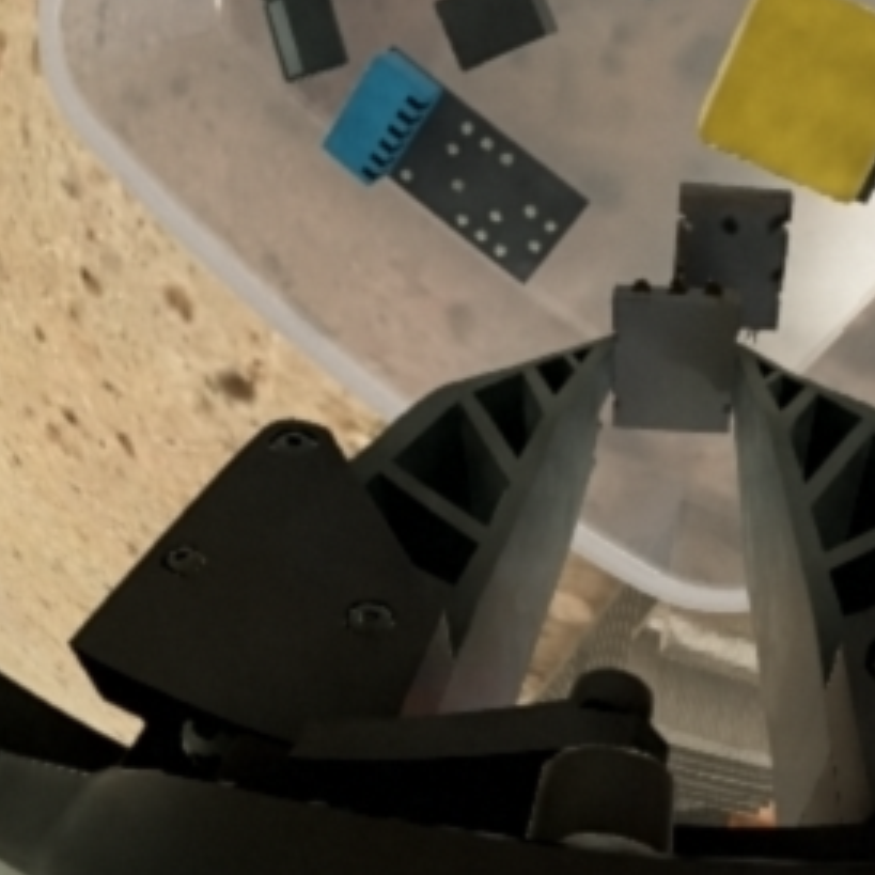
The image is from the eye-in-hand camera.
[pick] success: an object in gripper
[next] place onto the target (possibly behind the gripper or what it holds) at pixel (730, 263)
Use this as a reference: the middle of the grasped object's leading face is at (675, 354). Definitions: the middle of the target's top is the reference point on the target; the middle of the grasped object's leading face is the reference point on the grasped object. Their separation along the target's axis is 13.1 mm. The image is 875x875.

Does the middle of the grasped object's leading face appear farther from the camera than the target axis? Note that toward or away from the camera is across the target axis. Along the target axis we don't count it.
yes

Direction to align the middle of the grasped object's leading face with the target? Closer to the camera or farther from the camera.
closer

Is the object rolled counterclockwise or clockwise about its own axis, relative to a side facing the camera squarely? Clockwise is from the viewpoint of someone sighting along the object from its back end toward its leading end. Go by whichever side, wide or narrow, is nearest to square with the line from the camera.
counterclockwise

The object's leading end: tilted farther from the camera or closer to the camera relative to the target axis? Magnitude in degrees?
4.9° closer

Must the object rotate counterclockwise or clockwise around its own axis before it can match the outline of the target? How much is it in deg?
1.8° clockwise

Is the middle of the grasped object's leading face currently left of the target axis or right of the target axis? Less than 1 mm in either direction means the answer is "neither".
left

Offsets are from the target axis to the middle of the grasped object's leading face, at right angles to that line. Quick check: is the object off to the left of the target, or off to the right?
It's off to the left.

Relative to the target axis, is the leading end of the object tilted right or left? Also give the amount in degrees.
1.1° left
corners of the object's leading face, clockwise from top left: (615, 282), (740, 289), (729, 417), (616, 410)
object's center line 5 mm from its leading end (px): (673, 371)
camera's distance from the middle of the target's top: 12.9 cm
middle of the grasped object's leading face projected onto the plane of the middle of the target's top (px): (680, 318)
